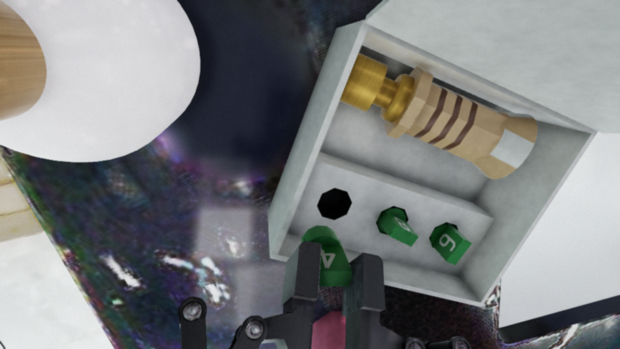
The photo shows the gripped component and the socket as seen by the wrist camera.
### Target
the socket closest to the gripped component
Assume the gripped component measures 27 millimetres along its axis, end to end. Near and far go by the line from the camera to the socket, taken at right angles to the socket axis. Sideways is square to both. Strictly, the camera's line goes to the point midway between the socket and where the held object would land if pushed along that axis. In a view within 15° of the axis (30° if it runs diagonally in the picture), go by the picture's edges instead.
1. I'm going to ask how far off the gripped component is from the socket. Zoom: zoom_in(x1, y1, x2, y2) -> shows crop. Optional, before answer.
zoom_in(240, 140, 390, 290)
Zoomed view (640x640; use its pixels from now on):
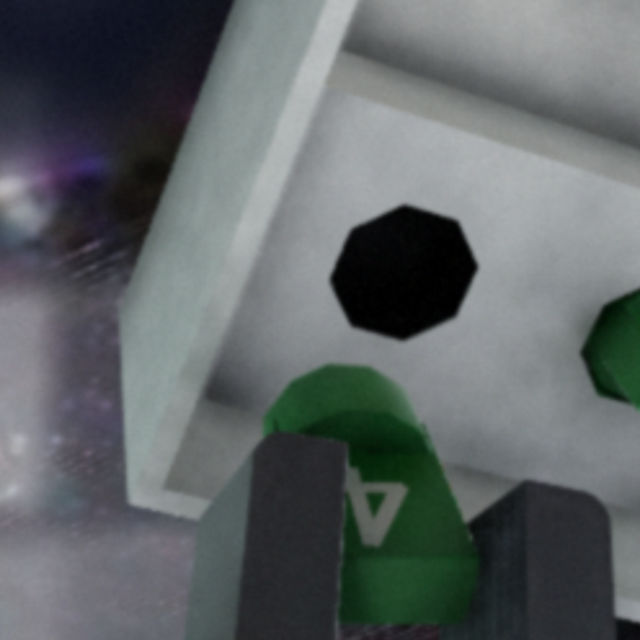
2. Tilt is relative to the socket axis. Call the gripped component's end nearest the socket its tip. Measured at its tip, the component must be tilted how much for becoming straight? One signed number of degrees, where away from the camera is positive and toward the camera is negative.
-2°
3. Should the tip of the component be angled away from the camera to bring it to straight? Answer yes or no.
no
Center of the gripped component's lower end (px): (336, 424)
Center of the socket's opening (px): (404, 273)
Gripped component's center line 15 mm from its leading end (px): (361, 509)
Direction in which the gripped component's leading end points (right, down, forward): [-0.13, -0.33, 0.93]
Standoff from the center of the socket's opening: 0.032 m
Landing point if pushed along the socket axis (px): (293, 286)
